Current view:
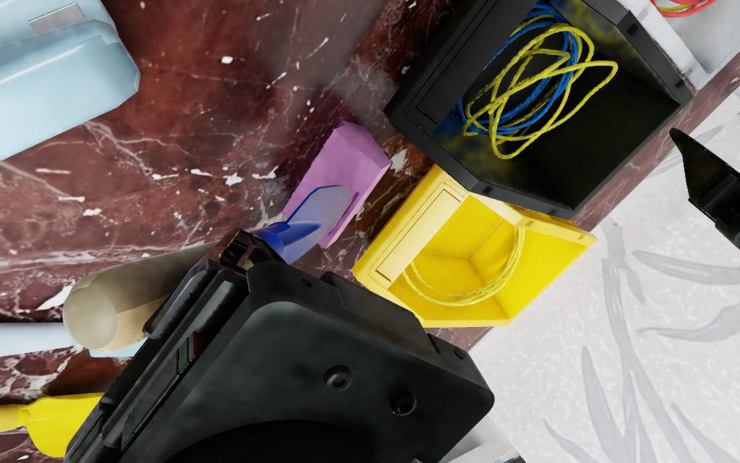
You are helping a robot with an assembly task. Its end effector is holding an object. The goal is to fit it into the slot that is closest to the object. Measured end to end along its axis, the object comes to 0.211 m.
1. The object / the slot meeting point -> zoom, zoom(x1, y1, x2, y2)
zoom(220, 140, 400, 320)
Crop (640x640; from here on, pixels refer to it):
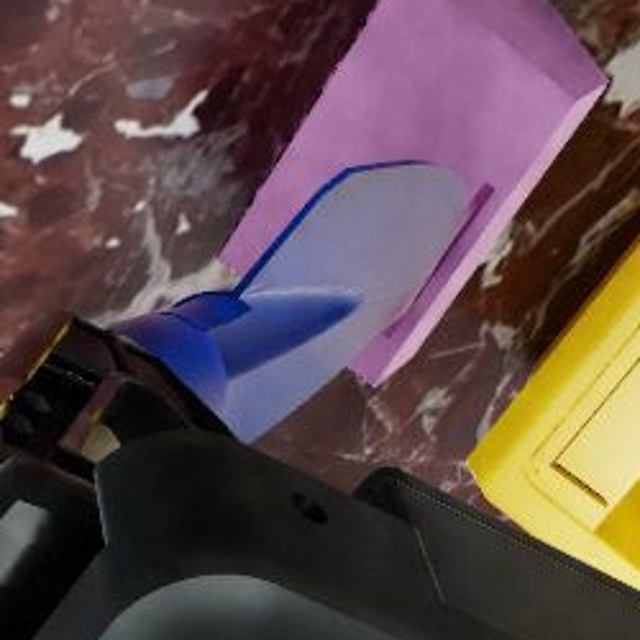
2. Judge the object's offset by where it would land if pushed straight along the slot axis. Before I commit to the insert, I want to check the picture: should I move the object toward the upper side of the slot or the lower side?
Move it toward the upper side in the picture.
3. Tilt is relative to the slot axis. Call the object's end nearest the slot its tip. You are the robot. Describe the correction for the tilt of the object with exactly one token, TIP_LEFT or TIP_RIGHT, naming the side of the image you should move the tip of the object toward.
TIP_RIGHT
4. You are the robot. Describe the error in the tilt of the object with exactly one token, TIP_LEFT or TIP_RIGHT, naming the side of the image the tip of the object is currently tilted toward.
TIP_LEFT
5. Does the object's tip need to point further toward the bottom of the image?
No
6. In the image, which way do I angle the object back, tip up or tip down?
Tip up
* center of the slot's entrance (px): (434, 261)
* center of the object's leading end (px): (415, 287)
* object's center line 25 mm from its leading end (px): (366, 302)
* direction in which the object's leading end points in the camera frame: [0.25, -0.11, 0.96]
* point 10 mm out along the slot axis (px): (412, 276)
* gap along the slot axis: 9.9 mm
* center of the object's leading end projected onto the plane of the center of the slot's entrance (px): (437, 271)
